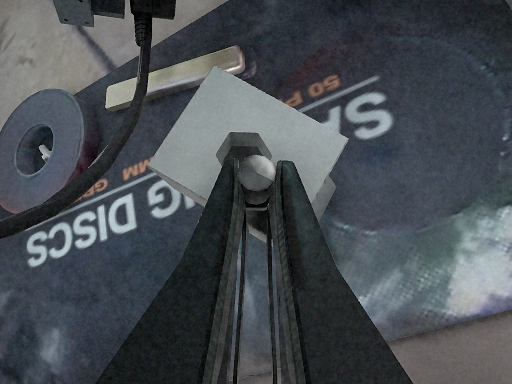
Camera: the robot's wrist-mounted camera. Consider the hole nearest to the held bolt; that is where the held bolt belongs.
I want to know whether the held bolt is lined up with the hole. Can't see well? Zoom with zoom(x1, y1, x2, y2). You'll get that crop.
zoom(160, 60, 390, 290)
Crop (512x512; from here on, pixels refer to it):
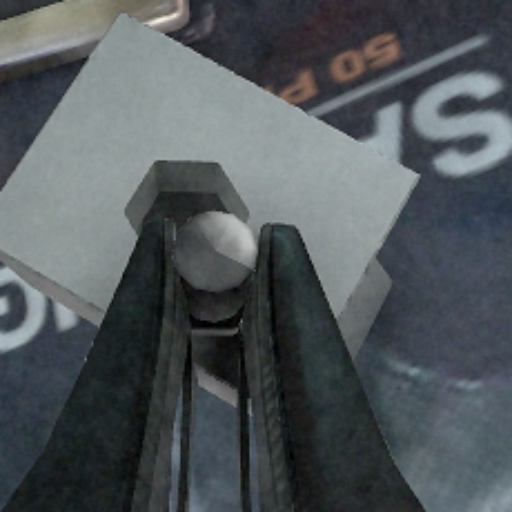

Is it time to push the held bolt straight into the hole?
No. Shift the held bolt 3.4 mm to the left and 12.2 mm toward the top of the picture. Then slide it straight in.

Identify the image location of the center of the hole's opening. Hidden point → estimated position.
(187, 212)

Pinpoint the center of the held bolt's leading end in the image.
(211, 297)

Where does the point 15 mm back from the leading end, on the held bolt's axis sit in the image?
(214, 271)

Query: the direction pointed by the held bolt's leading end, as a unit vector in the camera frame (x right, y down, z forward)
[-0.02, 0.20, 0.98]

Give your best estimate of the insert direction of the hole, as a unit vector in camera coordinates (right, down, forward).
[-0.02, 0.18, 0.98]

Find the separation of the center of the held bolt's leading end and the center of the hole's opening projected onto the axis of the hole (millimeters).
2.3

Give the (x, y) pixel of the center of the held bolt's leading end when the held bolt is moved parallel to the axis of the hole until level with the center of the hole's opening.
(211, 300)

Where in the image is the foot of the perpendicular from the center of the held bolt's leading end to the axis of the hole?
(186, 208)
